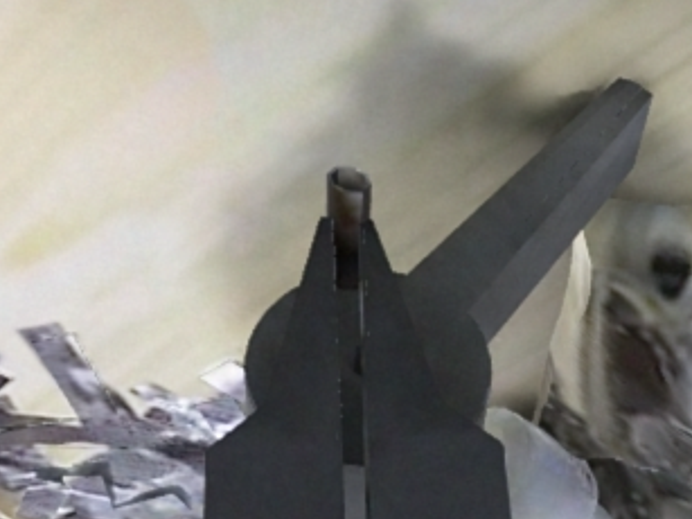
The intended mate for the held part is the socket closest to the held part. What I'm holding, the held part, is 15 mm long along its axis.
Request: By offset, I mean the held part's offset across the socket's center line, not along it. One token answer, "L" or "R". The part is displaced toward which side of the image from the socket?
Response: L
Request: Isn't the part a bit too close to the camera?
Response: Yes
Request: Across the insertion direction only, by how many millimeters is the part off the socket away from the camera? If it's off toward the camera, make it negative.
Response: -1.5 mm
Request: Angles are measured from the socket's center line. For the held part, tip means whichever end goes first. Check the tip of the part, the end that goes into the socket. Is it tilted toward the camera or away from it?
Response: Toward the camera
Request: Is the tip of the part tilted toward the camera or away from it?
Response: toward
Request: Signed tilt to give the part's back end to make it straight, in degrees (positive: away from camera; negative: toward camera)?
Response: -5.5°
